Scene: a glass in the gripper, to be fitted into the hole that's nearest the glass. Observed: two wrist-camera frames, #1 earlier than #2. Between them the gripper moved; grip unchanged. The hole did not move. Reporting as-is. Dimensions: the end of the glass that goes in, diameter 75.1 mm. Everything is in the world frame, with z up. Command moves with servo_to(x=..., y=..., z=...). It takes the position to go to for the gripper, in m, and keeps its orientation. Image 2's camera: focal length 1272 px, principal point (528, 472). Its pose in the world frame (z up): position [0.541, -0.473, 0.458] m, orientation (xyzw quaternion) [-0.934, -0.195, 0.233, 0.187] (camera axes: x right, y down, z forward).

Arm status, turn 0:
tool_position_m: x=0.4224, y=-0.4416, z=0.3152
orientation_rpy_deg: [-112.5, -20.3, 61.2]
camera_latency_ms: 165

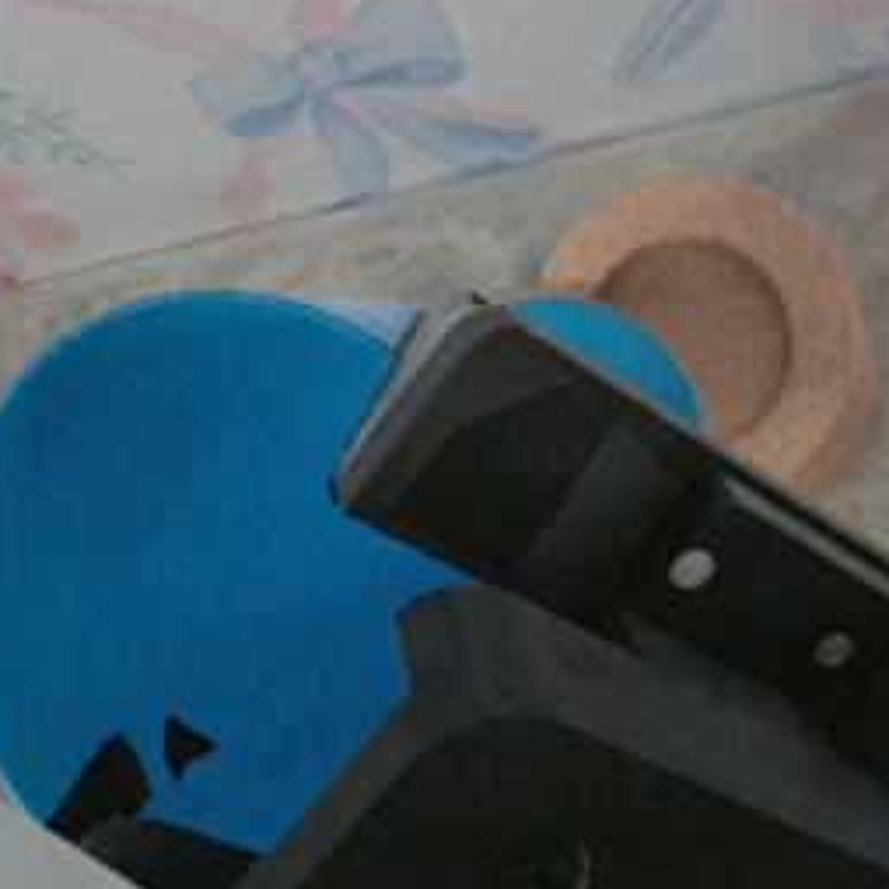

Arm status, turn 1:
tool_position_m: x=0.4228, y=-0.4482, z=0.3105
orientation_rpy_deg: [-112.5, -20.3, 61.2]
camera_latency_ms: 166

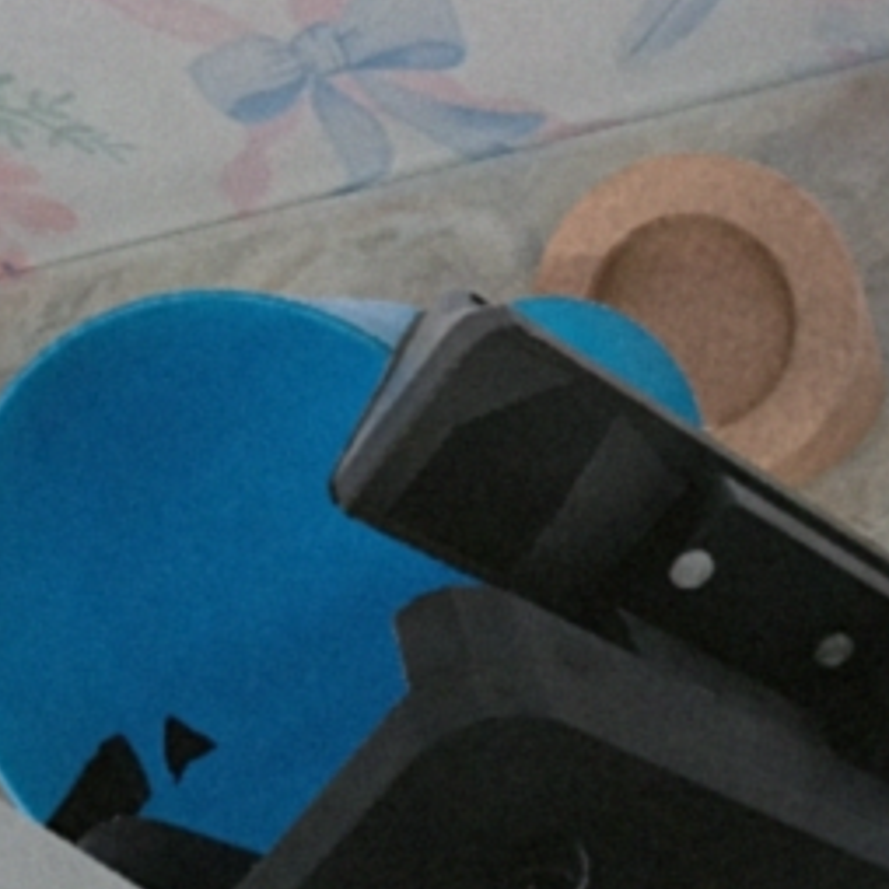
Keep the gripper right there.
servo_to(x=0.4228, y=-0.4482, z=0.3105)
